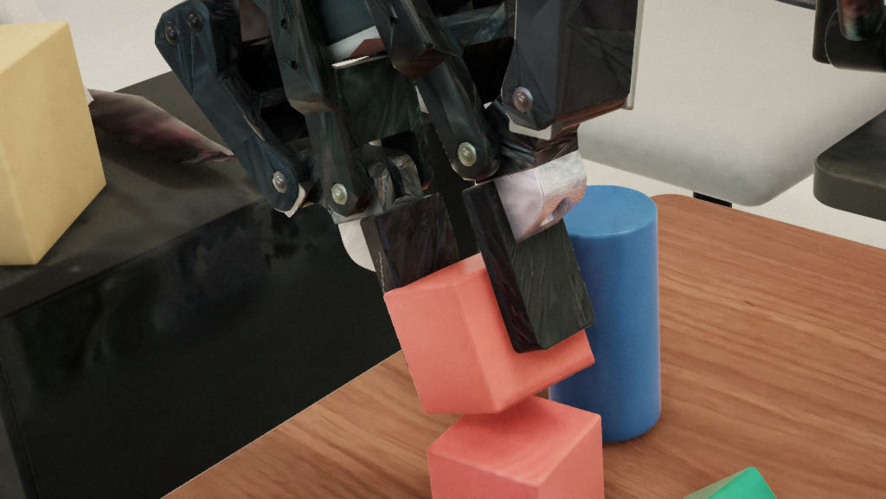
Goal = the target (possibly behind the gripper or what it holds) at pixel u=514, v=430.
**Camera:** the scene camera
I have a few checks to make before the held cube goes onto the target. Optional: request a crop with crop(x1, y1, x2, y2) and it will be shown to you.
crop(320, 139, 680, 499)
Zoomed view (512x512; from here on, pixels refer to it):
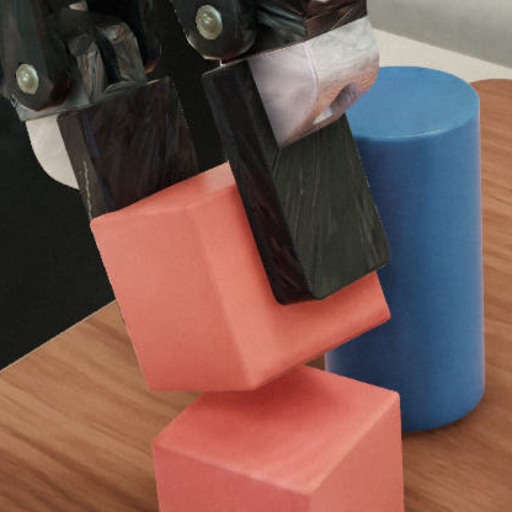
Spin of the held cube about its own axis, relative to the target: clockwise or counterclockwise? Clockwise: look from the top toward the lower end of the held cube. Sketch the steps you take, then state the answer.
Across its lower end, its midline runs from x=196, y=392 to x=337, y=321
Matched to the target, that would run from x=214, y=391 to x=319, y=323
So it's rolled about 16° clockwise
Final answer: Clockwise
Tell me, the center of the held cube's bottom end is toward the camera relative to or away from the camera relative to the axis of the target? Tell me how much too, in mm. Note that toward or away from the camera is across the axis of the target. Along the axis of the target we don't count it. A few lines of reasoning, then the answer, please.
Lower end at x=269, y=356, target at x=276, y=415
Gap along the axis ≈ 10.0 mm
Pushed straight on, it lands at x=273, y=408
Its miss has a component of 7.1 px away from the camera
Scale that way ≈ 3.67 px/mm
Offset = 7.1 / 3.67 = 1.9 mm
Final answer: Away, 1.9 mm
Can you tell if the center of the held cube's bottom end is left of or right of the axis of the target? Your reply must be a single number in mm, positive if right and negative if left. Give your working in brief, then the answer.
Lower end at x=269, y=356, target at x=276, y=415
Gap along the axis ≈ 10.0 mm
Pushed straight on, it lands at x=273, y=408
Its miss has a component of 2.3 px left
Scale that way ≈ 6.27 px/mm
Offset = 2.3 / 6.27 = 0.4 mm
Final answer: -0.4
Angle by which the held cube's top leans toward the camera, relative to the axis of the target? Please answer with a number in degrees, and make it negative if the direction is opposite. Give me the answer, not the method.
-21
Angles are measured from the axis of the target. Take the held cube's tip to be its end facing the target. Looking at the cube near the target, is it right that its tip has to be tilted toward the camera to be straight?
No
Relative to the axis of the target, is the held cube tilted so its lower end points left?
No
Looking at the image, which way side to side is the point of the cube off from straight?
Right
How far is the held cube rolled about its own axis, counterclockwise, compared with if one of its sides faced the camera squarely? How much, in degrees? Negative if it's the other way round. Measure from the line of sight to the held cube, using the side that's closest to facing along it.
34
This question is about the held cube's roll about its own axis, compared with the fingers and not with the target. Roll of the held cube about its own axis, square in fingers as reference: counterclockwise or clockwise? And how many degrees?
Clockwise, 12 deg
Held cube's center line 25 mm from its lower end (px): x=218, y=207
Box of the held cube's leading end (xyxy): [146, 318, 394, 393]
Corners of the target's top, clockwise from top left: x=147, y=440, x=248, y=345, x=402, y=390, x=308, y=494
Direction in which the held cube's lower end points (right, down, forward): [0.32, 0.94, 0.09]
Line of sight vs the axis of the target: 54 deg
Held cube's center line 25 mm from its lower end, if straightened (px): x=257, y=218
